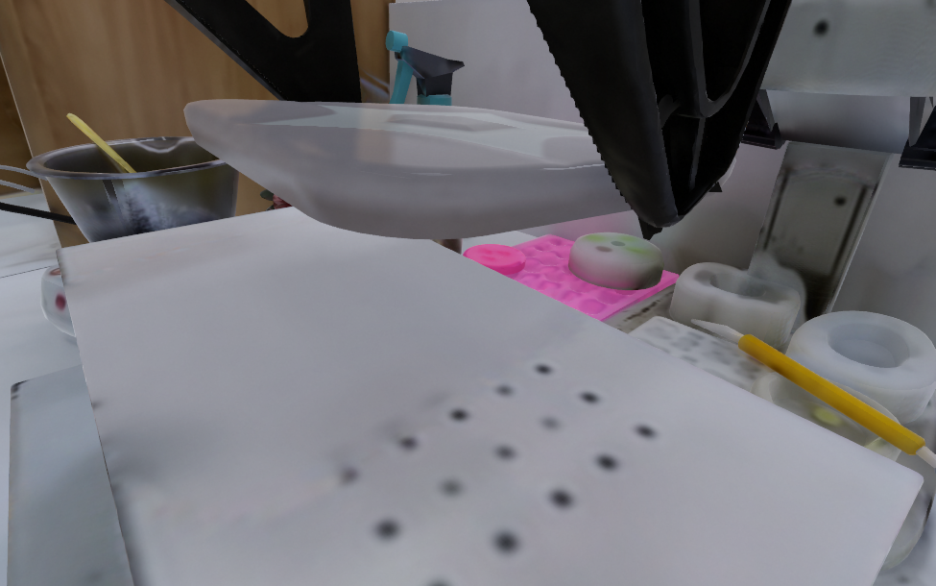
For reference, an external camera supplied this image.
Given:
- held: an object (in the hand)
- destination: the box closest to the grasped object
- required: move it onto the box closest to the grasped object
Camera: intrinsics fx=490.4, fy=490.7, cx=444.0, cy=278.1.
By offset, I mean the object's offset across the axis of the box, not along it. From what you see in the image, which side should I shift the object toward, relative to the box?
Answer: The left
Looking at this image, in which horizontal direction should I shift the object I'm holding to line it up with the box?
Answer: To the left.
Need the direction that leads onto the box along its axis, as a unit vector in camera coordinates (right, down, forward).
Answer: [-0.02, 0.90, 0.43]
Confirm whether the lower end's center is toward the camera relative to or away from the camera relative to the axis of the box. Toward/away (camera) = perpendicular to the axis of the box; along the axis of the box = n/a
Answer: away
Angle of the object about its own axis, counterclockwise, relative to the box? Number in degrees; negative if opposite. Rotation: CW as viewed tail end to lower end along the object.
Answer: -1.7
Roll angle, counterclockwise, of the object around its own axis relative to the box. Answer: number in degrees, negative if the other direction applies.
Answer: -1.7
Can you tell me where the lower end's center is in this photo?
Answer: [445, 160]
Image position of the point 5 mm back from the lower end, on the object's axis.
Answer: [447, 131]
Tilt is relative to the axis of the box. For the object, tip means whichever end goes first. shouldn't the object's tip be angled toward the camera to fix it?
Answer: no
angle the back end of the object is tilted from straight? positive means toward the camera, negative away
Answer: -2.0°
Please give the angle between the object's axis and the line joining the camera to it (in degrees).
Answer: 80.7°
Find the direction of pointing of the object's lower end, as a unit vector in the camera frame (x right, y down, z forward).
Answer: [-0.07, 0.92, 0.39]
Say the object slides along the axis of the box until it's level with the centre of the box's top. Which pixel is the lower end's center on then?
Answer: [442, 302]
